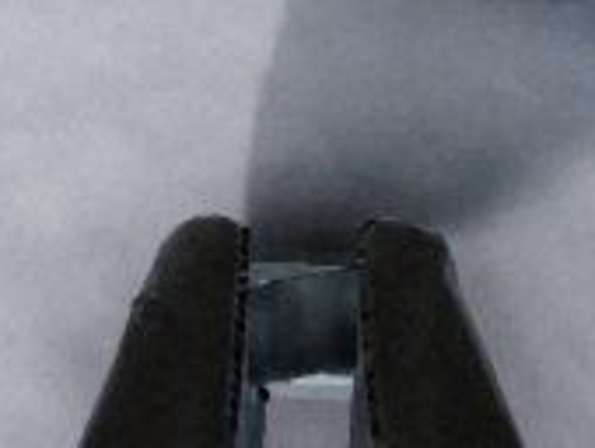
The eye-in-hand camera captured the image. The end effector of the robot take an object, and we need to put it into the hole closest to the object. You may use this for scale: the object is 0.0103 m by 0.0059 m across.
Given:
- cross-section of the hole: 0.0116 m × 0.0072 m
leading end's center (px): (302,324)
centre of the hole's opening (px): (275,322)
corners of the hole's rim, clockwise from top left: (191,259), (363,266), (361,385), (185,379)
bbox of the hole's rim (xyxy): [185, 259, 363, 385]
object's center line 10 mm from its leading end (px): (304,331)
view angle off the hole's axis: 2°
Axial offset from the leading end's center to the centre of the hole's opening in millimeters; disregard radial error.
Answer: Can't tell exactly from nearly end-on: roughly 0 to 3 mm. A look from the side would settle it.
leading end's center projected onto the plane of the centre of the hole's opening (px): (302,324)
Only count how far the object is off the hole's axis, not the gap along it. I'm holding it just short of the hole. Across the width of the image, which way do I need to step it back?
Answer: To the left.
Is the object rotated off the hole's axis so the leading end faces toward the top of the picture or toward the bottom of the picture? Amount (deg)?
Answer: 0°
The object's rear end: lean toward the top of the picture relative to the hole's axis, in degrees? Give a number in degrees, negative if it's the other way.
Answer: 0
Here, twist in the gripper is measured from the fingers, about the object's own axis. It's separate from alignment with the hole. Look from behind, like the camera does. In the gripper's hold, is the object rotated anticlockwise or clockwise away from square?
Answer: It's rotated anticlockwise by 11 degrees.
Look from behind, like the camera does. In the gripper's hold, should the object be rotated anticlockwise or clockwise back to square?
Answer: It should be rotated clockwise by 11 degrees.
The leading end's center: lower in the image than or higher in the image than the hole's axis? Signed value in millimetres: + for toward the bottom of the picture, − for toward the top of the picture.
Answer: +0.1
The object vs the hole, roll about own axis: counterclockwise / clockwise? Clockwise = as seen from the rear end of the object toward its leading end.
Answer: counterclockwise
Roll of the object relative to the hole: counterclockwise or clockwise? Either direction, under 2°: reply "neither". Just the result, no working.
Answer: counterclockwise
